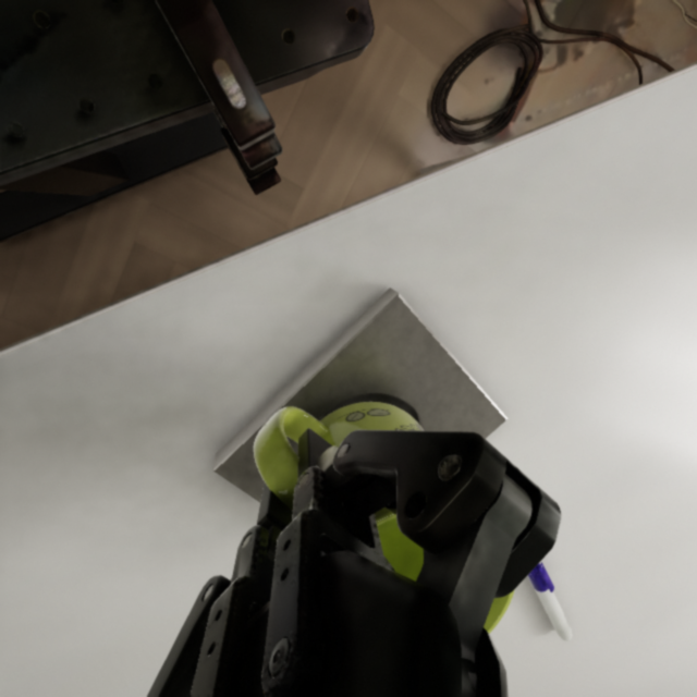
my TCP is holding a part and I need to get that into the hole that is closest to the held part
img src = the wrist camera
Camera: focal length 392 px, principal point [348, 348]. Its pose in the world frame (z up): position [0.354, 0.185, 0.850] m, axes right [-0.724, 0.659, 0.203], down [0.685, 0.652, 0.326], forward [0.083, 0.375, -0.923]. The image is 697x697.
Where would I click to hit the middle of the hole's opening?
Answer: [367, 450]

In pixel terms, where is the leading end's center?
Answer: [364, 463]

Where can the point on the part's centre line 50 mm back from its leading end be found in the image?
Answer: [386, 518]

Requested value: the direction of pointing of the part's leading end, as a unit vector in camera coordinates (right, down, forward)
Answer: [-0.18, -0.28, 0.94]

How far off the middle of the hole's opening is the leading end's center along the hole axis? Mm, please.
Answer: 22.5 mm

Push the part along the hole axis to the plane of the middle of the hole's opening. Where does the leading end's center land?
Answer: [356, 443]

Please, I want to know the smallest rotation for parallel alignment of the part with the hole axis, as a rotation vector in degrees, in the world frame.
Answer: [-3, 1, 0]

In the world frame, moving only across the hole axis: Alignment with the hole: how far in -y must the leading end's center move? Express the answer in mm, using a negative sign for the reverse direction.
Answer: -9.9

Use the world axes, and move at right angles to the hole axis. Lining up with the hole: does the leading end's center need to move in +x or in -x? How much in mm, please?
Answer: -x, 1.2 mm

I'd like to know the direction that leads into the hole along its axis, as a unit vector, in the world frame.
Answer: [0.00, 0.00, -1.00]

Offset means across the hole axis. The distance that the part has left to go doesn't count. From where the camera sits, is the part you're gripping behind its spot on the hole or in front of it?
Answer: In front

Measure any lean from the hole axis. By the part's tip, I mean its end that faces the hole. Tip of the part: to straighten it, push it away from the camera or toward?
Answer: Toward

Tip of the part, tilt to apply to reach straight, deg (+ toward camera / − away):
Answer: 3.2°
